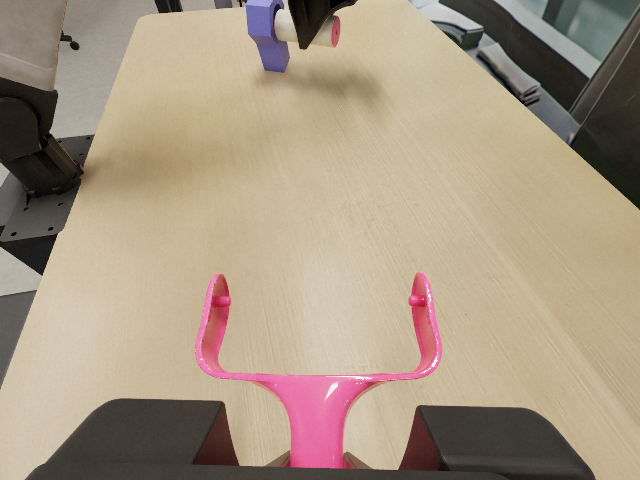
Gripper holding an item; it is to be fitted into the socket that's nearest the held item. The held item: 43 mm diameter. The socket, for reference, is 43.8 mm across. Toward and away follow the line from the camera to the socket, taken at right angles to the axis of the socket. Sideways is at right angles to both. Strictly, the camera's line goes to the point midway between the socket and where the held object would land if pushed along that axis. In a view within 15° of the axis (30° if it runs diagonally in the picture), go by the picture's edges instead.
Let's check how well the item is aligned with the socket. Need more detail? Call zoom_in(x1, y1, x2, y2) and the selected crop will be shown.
zoom_in(250, 0, 360, 110)
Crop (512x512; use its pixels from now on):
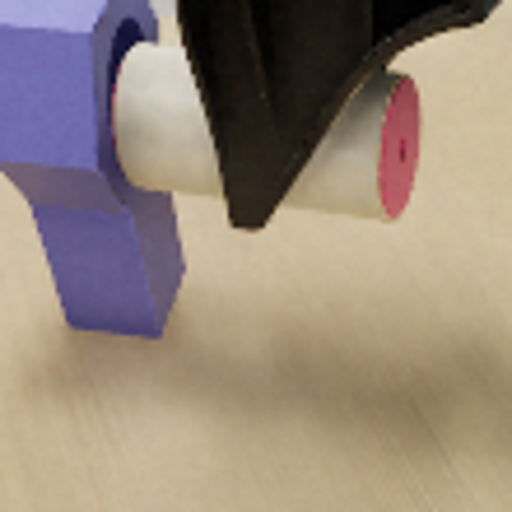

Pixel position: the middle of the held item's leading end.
(138, 116)

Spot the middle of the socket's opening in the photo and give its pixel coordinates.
(130, 93)

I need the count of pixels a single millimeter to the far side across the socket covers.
1.0

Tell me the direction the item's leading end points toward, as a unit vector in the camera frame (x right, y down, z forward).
[-0.93, -0.27, 0.23]

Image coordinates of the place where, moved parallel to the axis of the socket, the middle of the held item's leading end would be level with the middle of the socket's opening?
(131, 116)

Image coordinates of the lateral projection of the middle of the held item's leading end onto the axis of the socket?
(137, 94)

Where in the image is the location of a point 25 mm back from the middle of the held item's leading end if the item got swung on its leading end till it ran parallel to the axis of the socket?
(204, 123)

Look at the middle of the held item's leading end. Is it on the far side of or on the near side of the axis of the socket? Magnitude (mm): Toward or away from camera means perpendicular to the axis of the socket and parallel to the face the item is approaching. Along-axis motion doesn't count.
Unclear from this view: somewhere between 11 mm to the near side and 9 mm to the far side. I'd look again from closer, or from another side.
